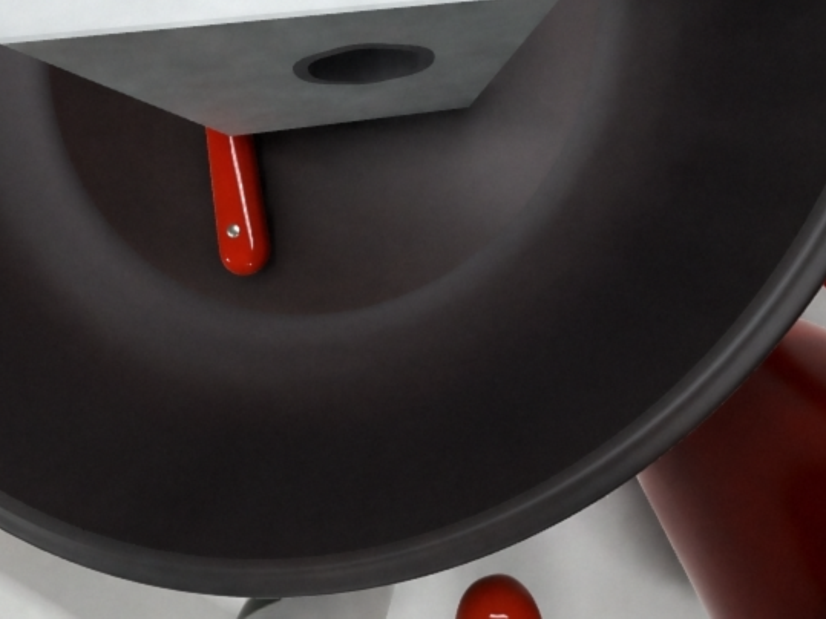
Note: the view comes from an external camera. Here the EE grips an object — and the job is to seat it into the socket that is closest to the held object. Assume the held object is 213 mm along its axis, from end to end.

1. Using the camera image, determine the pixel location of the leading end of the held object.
(492, 585)
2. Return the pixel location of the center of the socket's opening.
(365, 66)
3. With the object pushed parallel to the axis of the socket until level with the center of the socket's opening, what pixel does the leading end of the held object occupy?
(414, 57)
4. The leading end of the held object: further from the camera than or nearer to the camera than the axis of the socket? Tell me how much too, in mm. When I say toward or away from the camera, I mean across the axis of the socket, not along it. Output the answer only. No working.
Nearer, 1.8 mm
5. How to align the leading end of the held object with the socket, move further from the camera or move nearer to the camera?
Further
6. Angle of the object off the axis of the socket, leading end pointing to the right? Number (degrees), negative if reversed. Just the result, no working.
0
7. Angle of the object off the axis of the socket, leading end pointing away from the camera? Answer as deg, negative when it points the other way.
-2
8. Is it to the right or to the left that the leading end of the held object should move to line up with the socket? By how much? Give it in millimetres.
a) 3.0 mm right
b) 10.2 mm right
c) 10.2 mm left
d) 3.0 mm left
c
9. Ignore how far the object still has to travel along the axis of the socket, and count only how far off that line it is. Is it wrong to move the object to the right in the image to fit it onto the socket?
Yes
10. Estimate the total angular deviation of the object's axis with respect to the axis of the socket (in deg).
2 deg
